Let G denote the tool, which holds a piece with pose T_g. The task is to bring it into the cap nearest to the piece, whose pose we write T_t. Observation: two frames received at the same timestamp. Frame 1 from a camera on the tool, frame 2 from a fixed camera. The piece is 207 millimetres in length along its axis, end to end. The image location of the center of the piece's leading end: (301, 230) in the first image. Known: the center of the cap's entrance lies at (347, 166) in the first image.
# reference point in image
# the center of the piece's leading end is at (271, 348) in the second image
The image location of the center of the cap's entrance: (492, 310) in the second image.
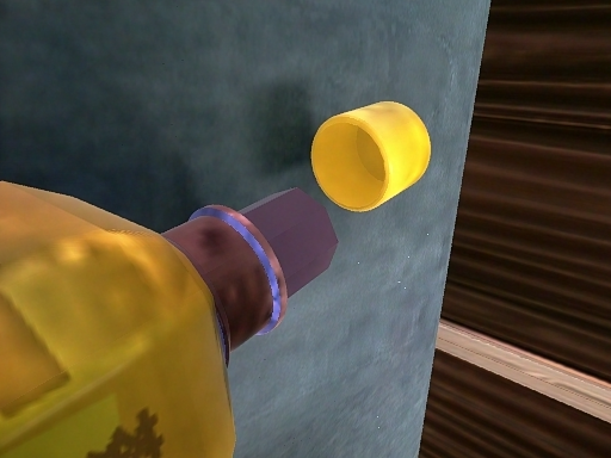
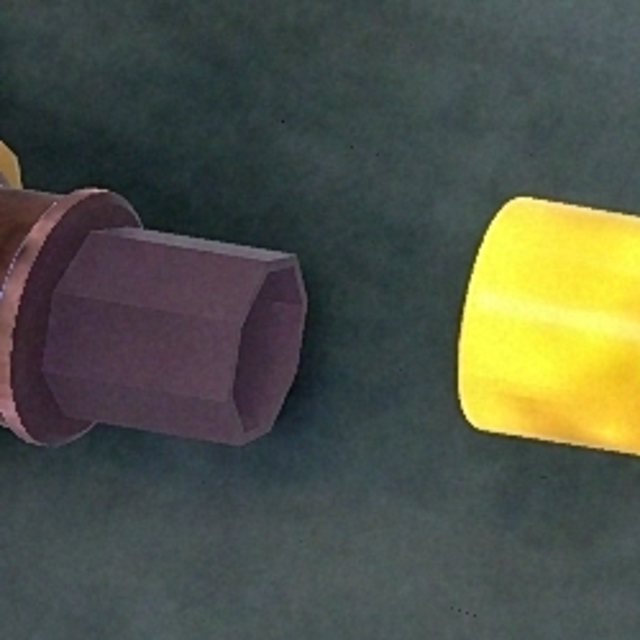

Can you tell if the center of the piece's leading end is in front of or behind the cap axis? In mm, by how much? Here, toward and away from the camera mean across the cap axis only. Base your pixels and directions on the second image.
In front, 5.1 mm
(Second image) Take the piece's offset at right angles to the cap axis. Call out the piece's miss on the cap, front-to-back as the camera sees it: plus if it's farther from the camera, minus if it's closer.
-5.1 mm
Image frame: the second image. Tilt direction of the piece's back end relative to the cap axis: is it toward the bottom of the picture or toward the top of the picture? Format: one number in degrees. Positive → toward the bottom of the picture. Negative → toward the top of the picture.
0
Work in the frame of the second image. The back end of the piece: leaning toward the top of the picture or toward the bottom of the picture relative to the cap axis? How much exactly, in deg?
0°
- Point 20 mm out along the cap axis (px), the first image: (302, 186)
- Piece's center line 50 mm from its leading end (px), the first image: (129, 331)
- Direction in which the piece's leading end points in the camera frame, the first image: [0.64, -0.38, 0.67]
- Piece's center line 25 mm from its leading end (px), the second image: (72, 316)
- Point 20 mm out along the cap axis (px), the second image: (339, 284)
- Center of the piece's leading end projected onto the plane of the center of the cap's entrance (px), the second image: (468, 381)
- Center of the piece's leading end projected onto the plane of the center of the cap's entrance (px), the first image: (356, 199)
